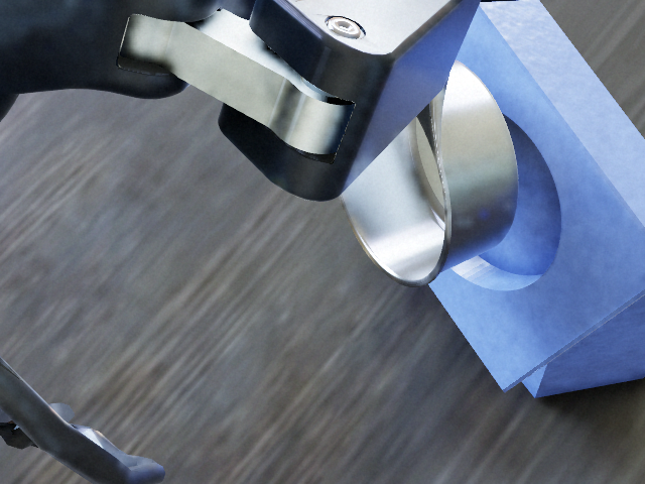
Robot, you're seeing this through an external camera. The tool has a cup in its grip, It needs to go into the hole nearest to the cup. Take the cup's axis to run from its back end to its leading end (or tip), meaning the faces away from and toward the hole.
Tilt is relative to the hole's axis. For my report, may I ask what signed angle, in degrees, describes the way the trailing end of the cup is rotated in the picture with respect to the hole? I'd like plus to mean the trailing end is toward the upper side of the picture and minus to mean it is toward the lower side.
+8°

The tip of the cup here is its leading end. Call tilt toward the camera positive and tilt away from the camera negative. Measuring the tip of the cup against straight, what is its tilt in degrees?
+14°

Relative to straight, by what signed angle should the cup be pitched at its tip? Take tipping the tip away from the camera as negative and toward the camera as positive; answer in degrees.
-14°

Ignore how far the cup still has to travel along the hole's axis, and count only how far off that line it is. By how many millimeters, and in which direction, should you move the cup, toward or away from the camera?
11 mm away from the camera

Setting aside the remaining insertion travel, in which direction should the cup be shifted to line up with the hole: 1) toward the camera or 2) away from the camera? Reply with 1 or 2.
2

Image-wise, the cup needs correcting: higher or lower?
Lower
